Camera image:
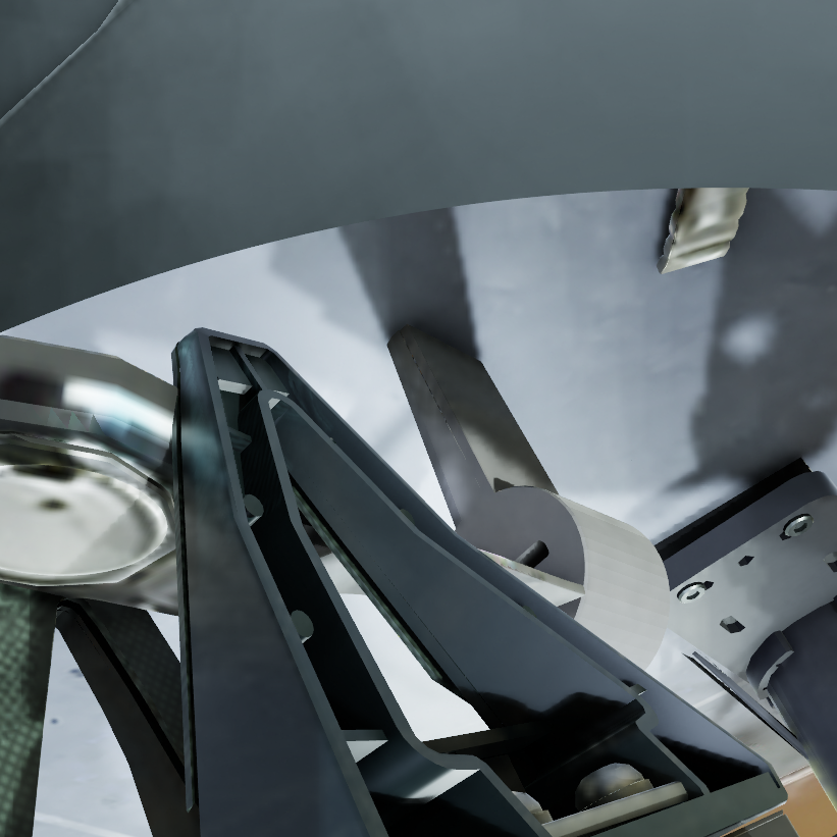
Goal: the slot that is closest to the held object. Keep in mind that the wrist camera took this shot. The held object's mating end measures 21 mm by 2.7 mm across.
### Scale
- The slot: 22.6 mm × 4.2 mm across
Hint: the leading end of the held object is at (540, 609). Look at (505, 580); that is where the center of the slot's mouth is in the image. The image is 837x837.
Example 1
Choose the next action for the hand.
Turn the held object 16° counterclockwise, as seen from its rear end. Shift the held object 3.1 mm up in the image and 11.2 mm away from the camera. Then guide it straight in.
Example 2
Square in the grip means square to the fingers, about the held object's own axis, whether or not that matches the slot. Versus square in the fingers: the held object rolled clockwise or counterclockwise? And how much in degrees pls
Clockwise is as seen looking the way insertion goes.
clockwise, 12°
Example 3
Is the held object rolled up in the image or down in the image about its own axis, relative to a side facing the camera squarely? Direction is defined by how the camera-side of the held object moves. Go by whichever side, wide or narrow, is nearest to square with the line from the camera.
up
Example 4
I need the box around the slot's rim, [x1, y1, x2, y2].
[463, 536, 550, 622]
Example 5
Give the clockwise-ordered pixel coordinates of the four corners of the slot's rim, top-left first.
(463, 605), (541, 536), (550, 553), (470, 622)
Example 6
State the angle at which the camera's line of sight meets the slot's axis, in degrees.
43°
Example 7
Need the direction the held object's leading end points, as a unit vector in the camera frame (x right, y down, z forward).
[0.73, 0.30, 0.62]
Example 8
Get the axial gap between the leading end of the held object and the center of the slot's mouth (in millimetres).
0.8 mm
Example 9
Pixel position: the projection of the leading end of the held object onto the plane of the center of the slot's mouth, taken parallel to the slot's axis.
(543, 609)
